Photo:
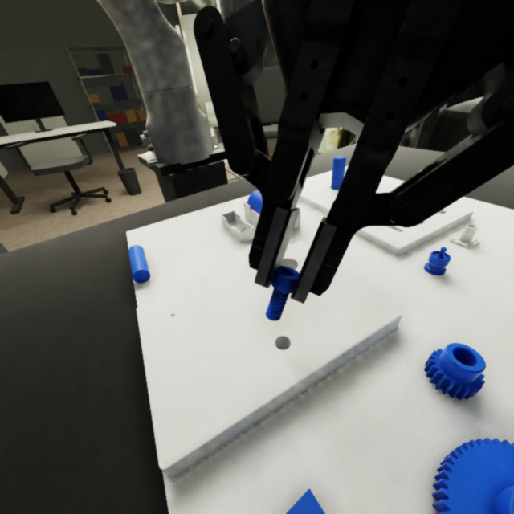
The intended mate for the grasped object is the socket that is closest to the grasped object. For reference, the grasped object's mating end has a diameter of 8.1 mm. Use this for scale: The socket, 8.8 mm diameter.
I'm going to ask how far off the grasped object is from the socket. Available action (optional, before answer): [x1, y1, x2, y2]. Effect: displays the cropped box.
[190, 250, 320, 380]
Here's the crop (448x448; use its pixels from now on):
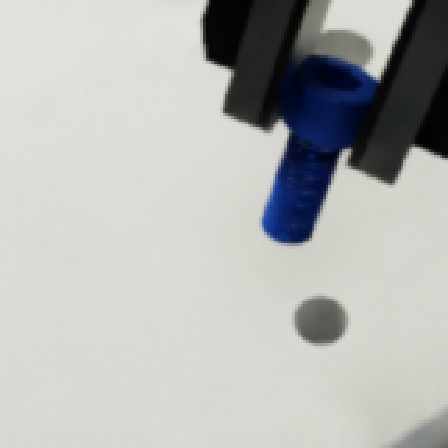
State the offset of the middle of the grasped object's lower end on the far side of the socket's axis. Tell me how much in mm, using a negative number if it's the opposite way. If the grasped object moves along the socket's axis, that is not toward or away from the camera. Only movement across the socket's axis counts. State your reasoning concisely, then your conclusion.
Lower end at (286, 228), socket at (320, 319)
Gap along the axis ≈ 22.2 mm
Pushed straight in, it lands at (293, 312)
Its miss has a component of 8.3 px away from the camera
Scale that way ≈ 5.21 px/mm
Offset = 8.3 / 5.21 = 1.6 mm
Answer: 1.6
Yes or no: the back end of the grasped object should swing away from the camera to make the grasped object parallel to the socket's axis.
no
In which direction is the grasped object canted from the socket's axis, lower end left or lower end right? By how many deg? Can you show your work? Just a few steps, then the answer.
Lower end at (286, 228)
20 mm back along its center line: (321, 124)
If it were straight, that would be at (278, 136)
The difference has a component of 44.7 px right
At about 7.08 px/mm, that's 44.7 / 7.08 = 6.3 mm
Its back end leans asin(6.3 / 20) = 18° that way, so its lower end points left
Answer: left, 18°
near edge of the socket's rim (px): (322, 344)
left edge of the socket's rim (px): (294, 321)
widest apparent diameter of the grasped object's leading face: 53 px
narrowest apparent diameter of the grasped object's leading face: 33 px
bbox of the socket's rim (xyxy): [294, 296, 347, 344]
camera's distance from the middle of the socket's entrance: 14.6 cm
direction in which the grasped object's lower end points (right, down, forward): [-0.23, 0.87, 0.44]
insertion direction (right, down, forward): [0.10, 0.80, 0.59]
